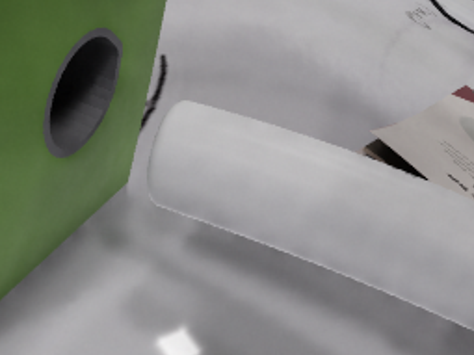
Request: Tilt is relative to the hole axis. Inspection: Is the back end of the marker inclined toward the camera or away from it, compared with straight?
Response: The back end is inclined 2° toward the camera.

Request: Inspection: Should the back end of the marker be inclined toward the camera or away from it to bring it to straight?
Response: The back end should be inclined 2° away from the camera.

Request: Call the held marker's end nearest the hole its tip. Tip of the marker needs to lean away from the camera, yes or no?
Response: No

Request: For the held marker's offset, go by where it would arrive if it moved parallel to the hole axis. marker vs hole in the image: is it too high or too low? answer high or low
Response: low

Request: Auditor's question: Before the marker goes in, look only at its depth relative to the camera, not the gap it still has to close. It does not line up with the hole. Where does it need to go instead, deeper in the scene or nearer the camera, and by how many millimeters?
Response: Nearer the camera, 9.7 mm

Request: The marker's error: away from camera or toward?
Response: Away from the camera.

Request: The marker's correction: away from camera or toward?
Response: Toward the camera.

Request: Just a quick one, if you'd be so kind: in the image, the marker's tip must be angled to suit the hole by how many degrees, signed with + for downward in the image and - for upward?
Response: -8°

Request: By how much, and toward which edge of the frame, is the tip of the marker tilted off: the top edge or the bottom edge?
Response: 8° toward the bottom edge
